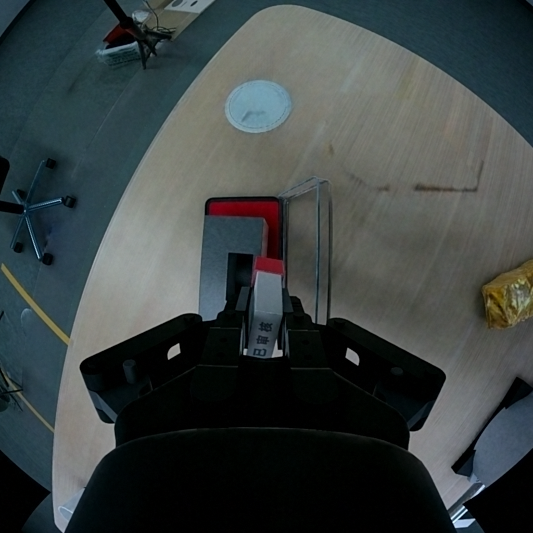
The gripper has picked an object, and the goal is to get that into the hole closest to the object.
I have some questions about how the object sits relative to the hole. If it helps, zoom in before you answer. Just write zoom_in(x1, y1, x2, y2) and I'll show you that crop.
zoom_in(170, 210, 340, 380)
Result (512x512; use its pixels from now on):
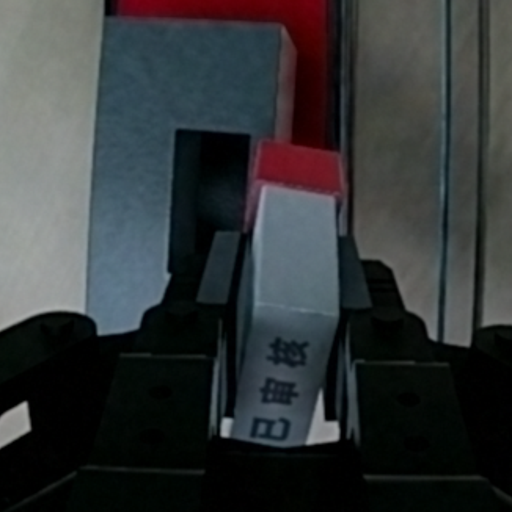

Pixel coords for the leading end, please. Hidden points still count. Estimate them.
(286, 217)

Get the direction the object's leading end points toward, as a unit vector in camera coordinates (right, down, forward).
[0.01, -0.40, 0.91]

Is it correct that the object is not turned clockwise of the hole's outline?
No

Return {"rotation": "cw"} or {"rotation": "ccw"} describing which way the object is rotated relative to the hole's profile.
{"rotation": "cw"}

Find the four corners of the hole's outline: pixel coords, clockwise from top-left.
(175, 128), (250, 133), (241, 281), (166, 274)

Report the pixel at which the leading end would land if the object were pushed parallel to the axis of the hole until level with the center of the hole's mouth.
(291, 211)

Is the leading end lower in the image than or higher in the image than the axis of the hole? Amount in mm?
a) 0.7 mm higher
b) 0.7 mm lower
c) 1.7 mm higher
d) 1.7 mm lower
d

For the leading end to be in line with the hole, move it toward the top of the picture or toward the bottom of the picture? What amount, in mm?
1.7 mm up

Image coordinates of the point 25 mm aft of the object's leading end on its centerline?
(283, 271)

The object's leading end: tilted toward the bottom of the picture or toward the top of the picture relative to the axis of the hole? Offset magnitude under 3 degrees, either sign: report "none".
up

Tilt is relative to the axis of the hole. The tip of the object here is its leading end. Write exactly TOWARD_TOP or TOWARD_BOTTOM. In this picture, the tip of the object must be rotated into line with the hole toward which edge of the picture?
TOWARD_BOTTOM

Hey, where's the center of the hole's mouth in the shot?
(207, 204)

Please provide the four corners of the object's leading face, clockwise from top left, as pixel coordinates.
(260, 138), (340, 152), (309, 288), (235, 276)

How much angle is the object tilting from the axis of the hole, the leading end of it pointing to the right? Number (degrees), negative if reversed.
-3.3

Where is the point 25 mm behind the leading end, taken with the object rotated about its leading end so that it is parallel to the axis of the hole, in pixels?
(276, 227)

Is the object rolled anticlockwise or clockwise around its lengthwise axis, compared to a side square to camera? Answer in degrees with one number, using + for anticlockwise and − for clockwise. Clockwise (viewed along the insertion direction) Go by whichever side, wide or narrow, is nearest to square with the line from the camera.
-8.1

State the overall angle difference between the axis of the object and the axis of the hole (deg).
22.7
